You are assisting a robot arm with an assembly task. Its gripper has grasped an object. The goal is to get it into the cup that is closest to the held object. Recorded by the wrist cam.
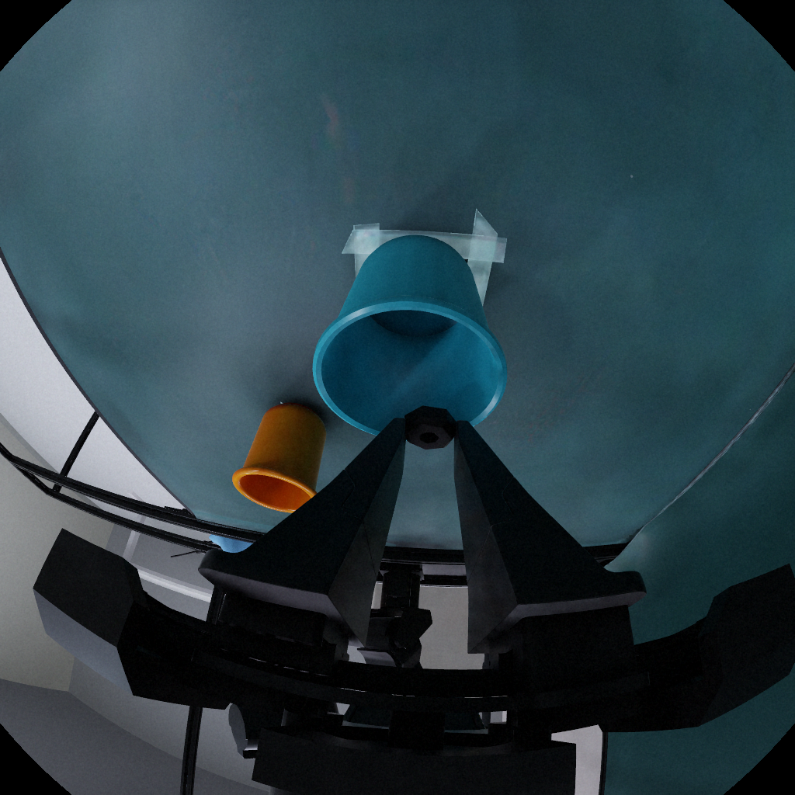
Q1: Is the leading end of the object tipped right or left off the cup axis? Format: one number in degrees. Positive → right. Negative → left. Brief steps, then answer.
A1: Leading end at [430, 421]
10 mm back along its center line: [428, 445]
If it were straight, that would be at [429, 445]
The difference has a component of 1.2 px left
At about 3.01 px/mm, that's 1.2 / 3.01 = 0.4 mm
Its back end leans asin(0.4 / 10) = 2° that way, so its leading end points right
Final answer: +2

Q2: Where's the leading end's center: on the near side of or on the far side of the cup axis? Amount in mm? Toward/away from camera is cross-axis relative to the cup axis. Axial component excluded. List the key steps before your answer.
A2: Leading end at [430, 421], cup at [408, 386]
Gap along the axis ≈ 8.4 mm
Pushed straight in, it lands at [430, 403]
Its miss has a component of 16.3 px to the far side
Scale that way ≈ 1.9 px/mm
Offset = 16.3 / 1.9 = 8.6 mm
Final answer: far side, 8.6 mm

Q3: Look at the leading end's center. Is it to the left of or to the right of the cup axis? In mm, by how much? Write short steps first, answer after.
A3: Leading end at [430, 421], cup at [408, 386]
Gap along the axis ≈ 8.4 mm
Pushed straight in, it lands at [430, 403]
Its miss has a component of 22.8 px right
Scale that way ≈ 2.82 px/mm
Offset = 22.8 / 2.82 = 8.1 mm
Final answer: right, 8.1 mm
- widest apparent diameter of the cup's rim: 181 px
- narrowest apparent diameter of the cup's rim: 128 px
